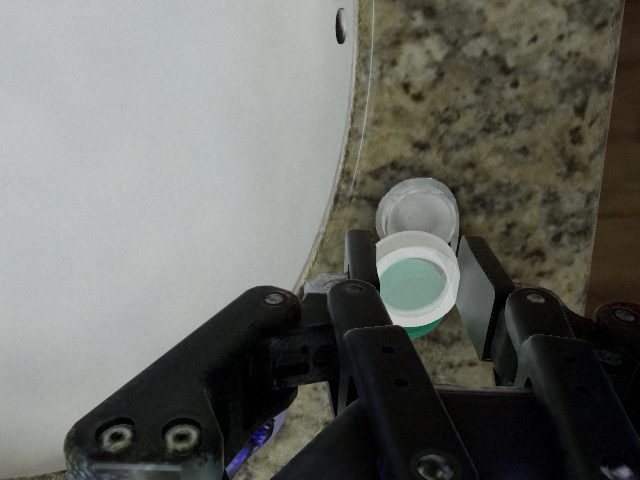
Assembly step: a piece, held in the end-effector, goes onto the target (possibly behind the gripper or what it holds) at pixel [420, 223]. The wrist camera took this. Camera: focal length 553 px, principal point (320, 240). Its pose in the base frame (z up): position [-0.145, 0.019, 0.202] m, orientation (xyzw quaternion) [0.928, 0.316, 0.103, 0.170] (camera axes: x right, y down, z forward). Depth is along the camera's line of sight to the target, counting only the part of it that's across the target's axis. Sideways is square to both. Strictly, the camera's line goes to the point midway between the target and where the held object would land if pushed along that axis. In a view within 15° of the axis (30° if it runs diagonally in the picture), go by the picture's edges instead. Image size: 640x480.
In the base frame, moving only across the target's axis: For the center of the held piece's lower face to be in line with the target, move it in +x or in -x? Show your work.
Move right ≈ 12.5 mm, along [0.33, 0.94, 0.00]
Move away from the camera ≈ 0.5 mm, along [0.94, -0.33, 0.00]
x: 12.5 × 0.33 + 0.5 × 0.94 = 4.6 mm
=> +x
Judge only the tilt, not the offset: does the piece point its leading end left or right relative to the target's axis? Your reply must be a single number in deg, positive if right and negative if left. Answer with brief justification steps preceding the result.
Leading end at (408, 274)
10 mm back along its center line: (413, 290)
If it were straight, that would be at (416, 288)
The difference has a component of 4.1 px left
At about 3.27 px/mm, that's 4.1 / 3.27 = 1.3 mm
Its tail end leans asin(1.3 / 10) = 7° that way, so its leading end points right
=> 7
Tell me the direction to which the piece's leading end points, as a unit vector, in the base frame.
[0.01, 0.13, -0.99]
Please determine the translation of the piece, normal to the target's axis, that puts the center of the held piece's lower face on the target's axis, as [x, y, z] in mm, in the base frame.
[4.6, 11.7, 0.0]
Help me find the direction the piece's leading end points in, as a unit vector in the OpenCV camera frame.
[0.01, -0.46, 0.89]
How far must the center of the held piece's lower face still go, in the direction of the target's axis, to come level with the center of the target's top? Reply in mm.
28.7 mm
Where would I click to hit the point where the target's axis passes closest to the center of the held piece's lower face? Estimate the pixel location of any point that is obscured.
(443, 255)
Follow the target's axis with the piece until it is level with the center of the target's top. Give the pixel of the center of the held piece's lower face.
(391, 240)
